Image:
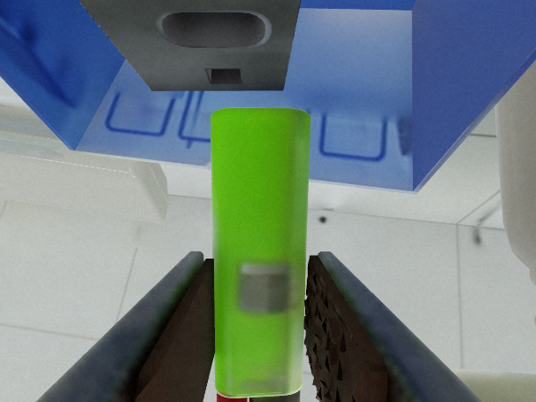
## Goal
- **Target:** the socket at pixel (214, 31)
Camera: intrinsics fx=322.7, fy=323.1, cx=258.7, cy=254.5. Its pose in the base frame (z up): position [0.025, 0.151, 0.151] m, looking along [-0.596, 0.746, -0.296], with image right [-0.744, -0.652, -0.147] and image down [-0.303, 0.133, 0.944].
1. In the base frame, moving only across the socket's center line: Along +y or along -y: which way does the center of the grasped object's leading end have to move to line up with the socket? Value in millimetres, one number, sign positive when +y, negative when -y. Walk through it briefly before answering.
Move right ≈ -11.5 mm, along [-0.78, -0.61, -0.17]
Move farther from the camera ≈ 5.0 mm, along [-0.51, 0.77, -0.38]
y: -11.5 × -0.61 + 5.0 × 0.77 = 10.9 mm
Answer: +10.9
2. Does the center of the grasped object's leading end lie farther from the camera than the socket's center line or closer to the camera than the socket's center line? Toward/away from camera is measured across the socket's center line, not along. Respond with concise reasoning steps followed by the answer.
Leading end at [260, 111], socket at [214, 31]
Gap along the axis ≈ 21.5 mm
Pushed straight in, it lands at [260, 20]
Its miss has a component of 12.1 px closer to the camera
Scale that way ≈ 2.39 px/mm
Offset = 12.1 / 2.39 = 5.1 mm
Answer: Closer
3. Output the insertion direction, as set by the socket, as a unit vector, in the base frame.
[0.37, -0.21, -0.91]
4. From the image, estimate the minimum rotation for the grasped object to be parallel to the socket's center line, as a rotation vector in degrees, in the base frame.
[0, 0, 0]
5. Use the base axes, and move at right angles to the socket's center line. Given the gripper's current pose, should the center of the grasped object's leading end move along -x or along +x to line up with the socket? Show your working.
Move right ≈ -11.5 mm, along [-0.78, -0.61, -0.17]
Move farther from the camera ≈ 5.0 mm, along [-0.51, 0.77, -0.38]
x: -11.5 × -0.78 + 5.0 × -0.51 = 6.4 mm
Answer: +x
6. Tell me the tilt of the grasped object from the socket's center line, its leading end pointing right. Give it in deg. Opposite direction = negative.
0
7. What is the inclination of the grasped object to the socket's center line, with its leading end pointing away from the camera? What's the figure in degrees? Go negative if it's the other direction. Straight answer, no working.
0
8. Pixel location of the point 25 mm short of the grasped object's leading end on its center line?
[260, 212]
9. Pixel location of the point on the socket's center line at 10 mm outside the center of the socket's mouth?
[215, 71]
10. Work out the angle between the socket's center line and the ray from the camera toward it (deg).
61
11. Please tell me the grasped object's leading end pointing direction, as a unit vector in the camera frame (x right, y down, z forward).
[0.00, -0.99, -0.11]
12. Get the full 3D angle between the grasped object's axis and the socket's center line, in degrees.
0
